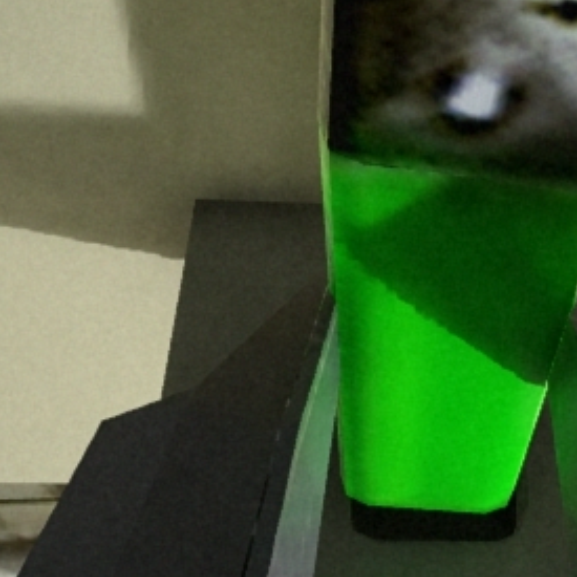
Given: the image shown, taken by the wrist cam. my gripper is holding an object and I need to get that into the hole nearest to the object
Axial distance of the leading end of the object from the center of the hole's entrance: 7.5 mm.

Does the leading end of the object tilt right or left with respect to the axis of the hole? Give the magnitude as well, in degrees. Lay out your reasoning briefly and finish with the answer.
Leading end at (428, 466)
50 mm back along its center line: (467, 209)
If it were straight, that would be at (451, 297)
The difference has a component of 15.7 px right
At about 11.85 px/mm, that's 15.7 / 11.85 = 1.3 mm
Its back end leans asin(1.3 / 50) = 1° that way, so its leading end points left
Answer: 1 deg left

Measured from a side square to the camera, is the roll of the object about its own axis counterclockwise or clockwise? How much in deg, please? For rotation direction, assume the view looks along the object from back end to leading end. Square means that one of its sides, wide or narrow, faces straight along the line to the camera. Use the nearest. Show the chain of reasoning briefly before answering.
Across its leading end, its midline runs from (342, 460) to (514, 472)
Square to the camera, that would run from (343, 453) to (514, 479)
So it's rolled about 5° counterclockwise
Answer: 5 deg counterclockwise

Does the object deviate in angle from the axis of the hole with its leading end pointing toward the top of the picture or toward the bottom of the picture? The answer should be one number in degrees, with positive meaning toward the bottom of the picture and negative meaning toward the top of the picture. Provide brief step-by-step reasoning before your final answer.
Leading end at (428, 466)
50 mm back along its center line: (467, 209)
If it were straight, that would be at (451, 297)
The difference has a component of 93.6 px toward the top of the picture
At about 10.27 px/mm, that's 93.6 / 10.27 = 9.1 mm
Its back end leans asin(9.1 / 50) = 10° that way, so its leading end points toward the bottom of the picture
Answer: 10

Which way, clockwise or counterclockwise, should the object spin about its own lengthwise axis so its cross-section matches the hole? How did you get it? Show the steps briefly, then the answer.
Across its leading end, its midline runs from (342, 460) to (514, 472)
Matched to the hole, that would run from (341, 464) to (514, 468)
So it's rolled about 3° clockwise
Answer: Counterclockwise

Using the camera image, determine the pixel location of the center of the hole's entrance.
(438, 487)

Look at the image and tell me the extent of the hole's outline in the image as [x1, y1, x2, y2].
[345, 436, 527, 541]

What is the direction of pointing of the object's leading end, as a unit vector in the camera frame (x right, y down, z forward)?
[-0.10, 0.63, 0.77]

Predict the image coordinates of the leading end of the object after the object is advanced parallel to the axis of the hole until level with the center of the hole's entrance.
(426, 481)

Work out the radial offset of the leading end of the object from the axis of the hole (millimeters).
1.9
